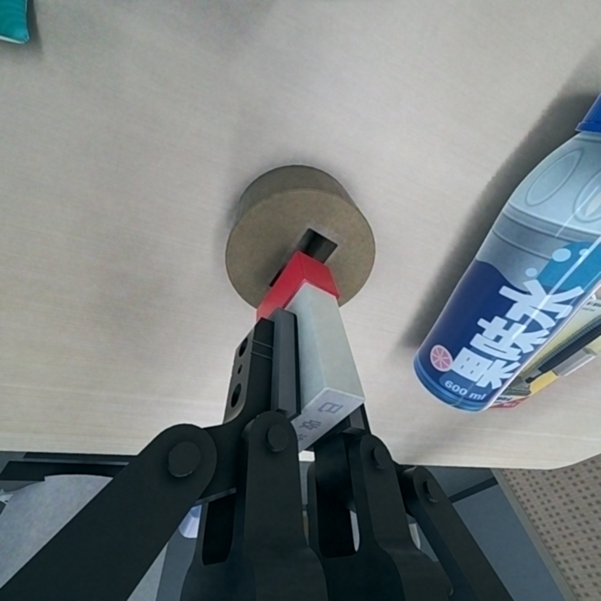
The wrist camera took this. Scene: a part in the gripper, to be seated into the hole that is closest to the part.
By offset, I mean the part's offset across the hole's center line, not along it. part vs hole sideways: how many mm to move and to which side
7.0 mm, right
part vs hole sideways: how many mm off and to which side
7.0 mm, left
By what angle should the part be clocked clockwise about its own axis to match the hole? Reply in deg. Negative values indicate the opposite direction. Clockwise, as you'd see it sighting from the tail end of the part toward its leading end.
0
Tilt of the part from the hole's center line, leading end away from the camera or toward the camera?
Away
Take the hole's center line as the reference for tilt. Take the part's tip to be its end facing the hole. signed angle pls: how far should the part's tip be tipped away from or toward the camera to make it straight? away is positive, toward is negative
-2°
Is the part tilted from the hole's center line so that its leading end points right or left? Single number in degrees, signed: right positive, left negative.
-1
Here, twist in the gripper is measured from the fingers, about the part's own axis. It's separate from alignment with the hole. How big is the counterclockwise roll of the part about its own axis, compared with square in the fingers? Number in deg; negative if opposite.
0
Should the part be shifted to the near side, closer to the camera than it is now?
Yes
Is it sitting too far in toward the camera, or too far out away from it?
Too far out away from it
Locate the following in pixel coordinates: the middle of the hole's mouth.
(301,266)
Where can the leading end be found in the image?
(291,290)
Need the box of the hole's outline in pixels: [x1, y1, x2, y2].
[268, 227, 338, 298]
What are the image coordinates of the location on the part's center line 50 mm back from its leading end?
(304,380)
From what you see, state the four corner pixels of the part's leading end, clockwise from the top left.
(297,249), (329,267), (285,323), (255,311)
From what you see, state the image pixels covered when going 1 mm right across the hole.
1.9
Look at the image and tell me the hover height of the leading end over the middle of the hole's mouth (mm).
17.1 mm
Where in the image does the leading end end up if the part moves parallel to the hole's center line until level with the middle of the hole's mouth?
(288,270)
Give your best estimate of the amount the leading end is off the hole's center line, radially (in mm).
7.1 mm
